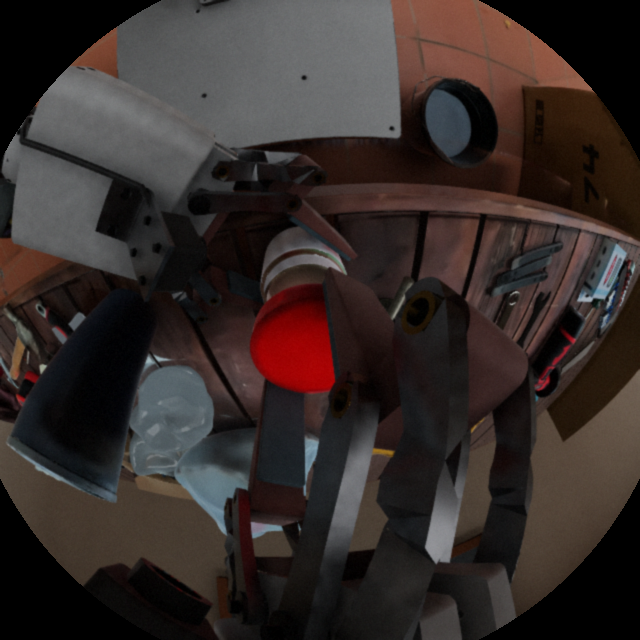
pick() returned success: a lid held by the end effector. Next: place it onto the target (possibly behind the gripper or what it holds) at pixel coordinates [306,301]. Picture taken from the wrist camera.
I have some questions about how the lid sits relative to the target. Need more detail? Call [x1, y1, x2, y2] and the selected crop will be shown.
[200, 200, 430, 430]
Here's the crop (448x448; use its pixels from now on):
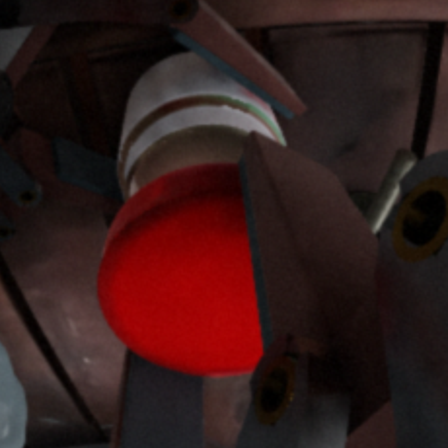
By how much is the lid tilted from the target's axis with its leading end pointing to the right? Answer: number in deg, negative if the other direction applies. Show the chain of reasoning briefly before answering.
Leading end at [218, 265]
10 mm back along its center line: [220, 292]
If it were straight, that would be at [223, 295]
The difference has a component of 1.9 px to the left
At about 4.37 px/mm, that's 1.9 / 4.37 = 0.4 mm
Its rear end leans asin(0.4 / 10) = 2° that way, so its leading end points to the right
Answer: 2
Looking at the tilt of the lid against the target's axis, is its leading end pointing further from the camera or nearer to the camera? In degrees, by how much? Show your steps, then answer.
Leading end at [218, 265]
10 mm back along its center line: [220, 292]
If it were straight, that would be at [223, 295]
The difference has a component of 3.2 px nearer to the camera
At about 2.95 px/mm, that's 3.2 / 2.95 = 1.1 mm
Its rear end leans asin(1.1 / 10) = 6° that way, so its leading end points further from the camera
Answer: 6 deg further
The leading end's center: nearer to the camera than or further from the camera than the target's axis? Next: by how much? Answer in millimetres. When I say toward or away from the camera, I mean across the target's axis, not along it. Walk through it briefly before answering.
Leading end at [218, 265], target at [207, 198]
Gap along the axis ≈ 34.2 mm
Pushed straight on, it lands at [207, 186]
Its miss has a component of 11.7 px nearer to the camera
Scale that way ≈ 2.7 px/mm
Offset = 11.7 / 2.7 = 4.3 mm
Answer: 4.3 mm nearer
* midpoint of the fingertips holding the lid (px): [217, 261]
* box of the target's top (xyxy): [124, 125, 288, 258]
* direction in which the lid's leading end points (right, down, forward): [-0.07, -0.56, 0.83]
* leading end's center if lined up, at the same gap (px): [217, 278]
